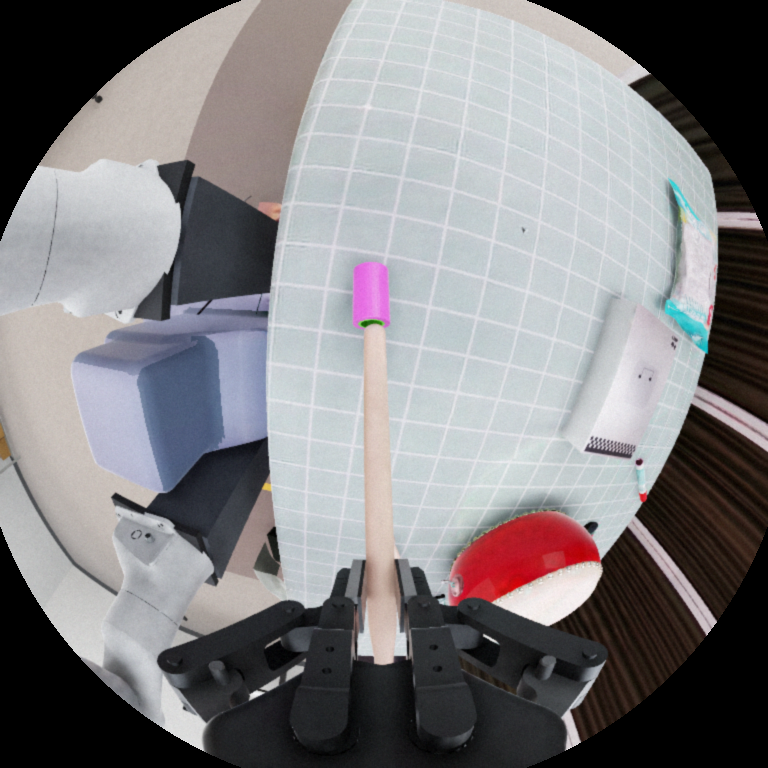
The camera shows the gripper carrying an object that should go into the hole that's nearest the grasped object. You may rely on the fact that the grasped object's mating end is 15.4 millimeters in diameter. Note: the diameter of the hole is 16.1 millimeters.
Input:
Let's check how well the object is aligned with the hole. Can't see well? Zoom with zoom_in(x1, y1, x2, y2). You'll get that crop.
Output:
zoom_in(320, 310, 420, 410)
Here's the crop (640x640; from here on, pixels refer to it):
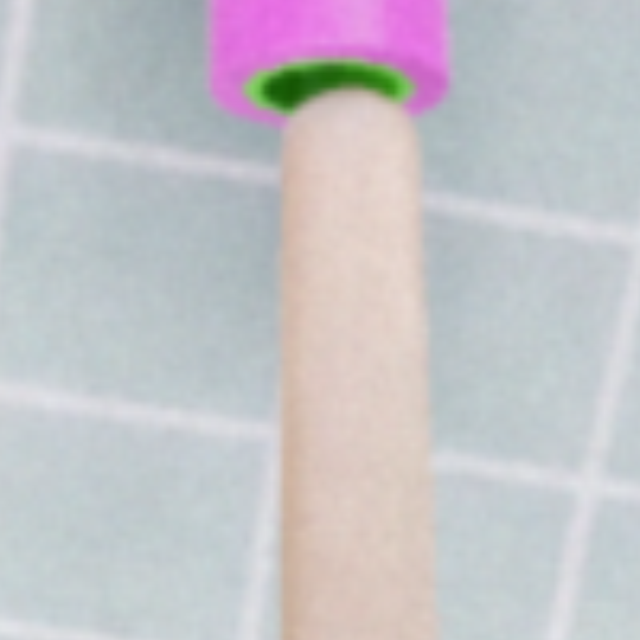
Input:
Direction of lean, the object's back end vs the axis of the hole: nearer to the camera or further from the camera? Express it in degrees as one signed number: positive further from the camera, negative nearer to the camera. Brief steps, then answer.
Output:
If it were straight, the object would be seen about 70° from end-on
It's seen about 50° from end-on
Its back end leans 70 - 50 = 20° nearer to the camera, so its leading end points further from the camera
Final answer: -20
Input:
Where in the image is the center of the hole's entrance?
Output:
(330, 89)
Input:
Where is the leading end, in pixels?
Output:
(349, 117)
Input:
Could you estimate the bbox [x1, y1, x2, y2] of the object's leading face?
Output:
[290, 78, 408, 154]
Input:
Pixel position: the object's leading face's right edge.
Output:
(408, 116)
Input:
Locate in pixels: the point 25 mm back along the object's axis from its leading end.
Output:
(353, 298)
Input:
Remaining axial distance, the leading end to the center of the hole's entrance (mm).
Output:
4.1 mm
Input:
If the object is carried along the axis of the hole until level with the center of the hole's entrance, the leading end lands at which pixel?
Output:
(348, 84)
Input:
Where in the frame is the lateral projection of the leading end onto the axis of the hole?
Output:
(330, 122)
